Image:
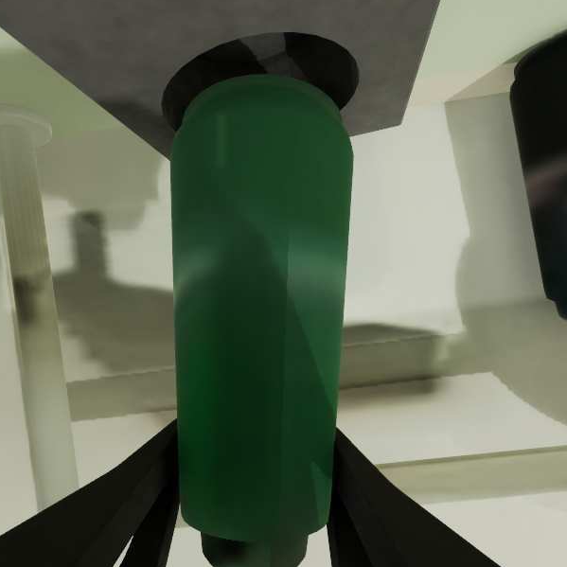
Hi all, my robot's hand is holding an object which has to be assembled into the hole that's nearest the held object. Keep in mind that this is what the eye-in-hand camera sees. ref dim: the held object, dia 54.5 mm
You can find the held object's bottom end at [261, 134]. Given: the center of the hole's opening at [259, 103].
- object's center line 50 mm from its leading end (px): [258, 292]
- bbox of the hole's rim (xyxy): [162, 32, 358, 147]
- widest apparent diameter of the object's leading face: 160 px
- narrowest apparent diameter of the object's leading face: 100 px
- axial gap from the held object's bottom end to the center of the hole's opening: 5 mm
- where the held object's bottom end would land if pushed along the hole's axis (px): [259, 117]
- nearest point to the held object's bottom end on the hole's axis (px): [262, 122]
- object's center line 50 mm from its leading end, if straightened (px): [282, 294]
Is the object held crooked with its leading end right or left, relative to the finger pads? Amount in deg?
left, 1°
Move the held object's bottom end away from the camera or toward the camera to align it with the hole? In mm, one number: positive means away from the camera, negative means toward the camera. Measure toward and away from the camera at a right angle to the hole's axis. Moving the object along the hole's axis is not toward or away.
-8
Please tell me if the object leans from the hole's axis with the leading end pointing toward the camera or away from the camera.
away
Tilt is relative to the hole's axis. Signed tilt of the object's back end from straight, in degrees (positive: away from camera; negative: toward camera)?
-10°
